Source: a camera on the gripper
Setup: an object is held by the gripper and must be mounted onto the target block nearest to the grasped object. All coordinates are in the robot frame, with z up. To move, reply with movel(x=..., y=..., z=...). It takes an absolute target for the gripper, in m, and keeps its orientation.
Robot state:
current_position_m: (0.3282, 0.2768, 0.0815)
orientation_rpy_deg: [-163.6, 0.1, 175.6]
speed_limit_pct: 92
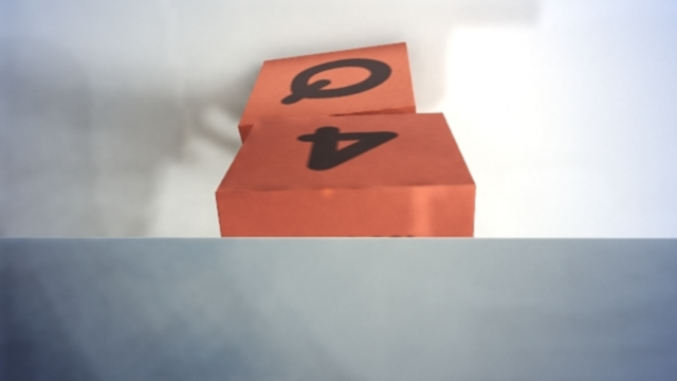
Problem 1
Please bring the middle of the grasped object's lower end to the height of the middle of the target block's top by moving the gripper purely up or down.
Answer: movel(x=0.3282, y=0.2768, z=0.0731)
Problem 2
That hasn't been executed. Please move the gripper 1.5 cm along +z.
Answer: movel(x=0.3282, y=0.2768, z=0.0965)
